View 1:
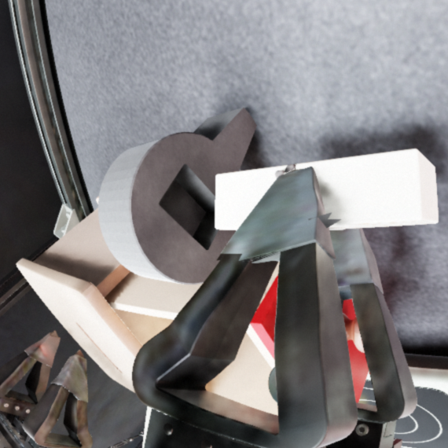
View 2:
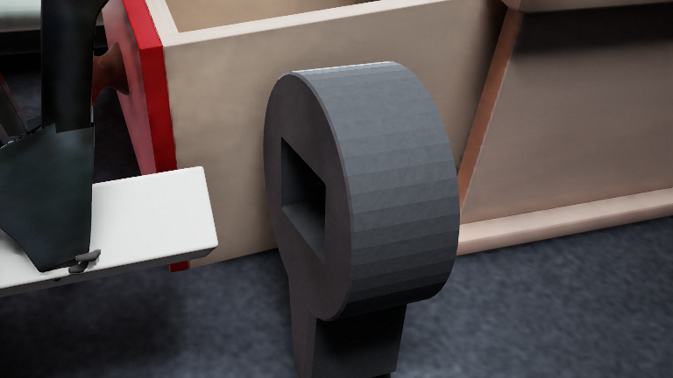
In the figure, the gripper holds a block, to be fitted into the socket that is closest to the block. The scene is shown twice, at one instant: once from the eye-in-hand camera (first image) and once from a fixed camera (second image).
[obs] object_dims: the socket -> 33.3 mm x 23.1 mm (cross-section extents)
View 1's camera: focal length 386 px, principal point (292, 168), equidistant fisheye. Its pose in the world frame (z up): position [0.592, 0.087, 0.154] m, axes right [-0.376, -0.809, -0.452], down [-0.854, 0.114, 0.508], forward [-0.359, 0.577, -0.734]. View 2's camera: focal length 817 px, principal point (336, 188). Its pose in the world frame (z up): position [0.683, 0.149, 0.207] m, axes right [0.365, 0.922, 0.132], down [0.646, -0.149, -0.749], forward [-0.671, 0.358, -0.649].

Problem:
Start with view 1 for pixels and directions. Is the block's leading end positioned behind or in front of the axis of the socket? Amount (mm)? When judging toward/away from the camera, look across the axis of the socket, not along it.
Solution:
1 mm behind
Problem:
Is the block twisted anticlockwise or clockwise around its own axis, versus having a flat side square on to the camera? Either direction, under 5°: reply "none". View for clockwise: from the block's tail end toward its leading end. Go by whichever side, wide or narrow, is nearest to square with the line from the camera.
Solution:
Clockwise
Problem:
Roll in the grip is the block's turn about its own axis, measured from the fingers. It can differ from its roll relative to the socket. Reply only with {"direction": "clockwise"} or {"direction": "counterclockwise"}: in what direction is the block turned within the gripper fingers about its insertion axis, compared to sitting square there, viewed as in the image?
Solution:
{"direction": "counterclockwise"}
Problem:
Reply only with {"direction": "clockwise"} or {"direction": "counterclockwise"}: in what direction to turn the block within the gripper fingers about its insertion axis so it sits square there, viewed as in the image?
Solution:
{"direction": "clockwise"}
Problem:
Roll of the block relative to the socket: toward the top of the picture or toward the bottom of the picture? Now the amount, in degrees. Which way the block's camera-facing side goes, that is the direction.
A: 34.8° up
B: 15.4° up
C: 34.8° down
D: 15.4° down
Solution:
C
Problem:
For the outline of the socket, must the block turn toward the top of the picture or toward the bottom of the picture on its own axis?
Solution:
Up
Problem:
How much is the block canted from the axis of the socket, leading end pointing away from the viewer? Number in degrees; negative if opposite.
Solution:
-5.6
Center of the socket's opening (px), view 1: (196, 207)
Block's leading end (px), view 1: (240, 204)
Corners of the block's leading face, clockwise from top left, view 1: (214, 173), (262, 184), (262, 231), (213, 229)
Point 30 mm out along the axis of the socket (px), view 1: (245, 204)
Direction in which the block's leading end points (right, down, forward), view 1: [-0.86, 0.11, 0.50]
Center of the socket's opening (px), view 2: (301, 197)
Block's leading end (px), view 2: (205, 213)
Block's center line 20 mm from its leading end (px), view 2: (126, 228)
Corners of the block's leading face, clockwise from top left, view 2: (203, 164), (219, 246), (207, 256), (193, 185)
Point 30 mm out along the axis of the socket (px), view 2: (191, 215)
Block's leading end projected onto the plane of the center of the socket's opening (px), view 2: (301, 198)
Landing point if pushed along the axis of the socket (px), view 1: (197, 207)
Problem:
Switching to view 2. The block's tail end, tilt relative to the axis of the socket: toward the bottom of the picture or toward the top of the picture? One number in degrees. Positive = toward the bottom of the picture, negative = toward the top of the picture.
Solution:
+1.1
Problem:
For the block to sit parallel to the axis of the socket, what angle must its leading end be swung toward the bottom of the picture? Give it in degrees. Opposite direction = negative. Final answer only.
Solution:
+1.1
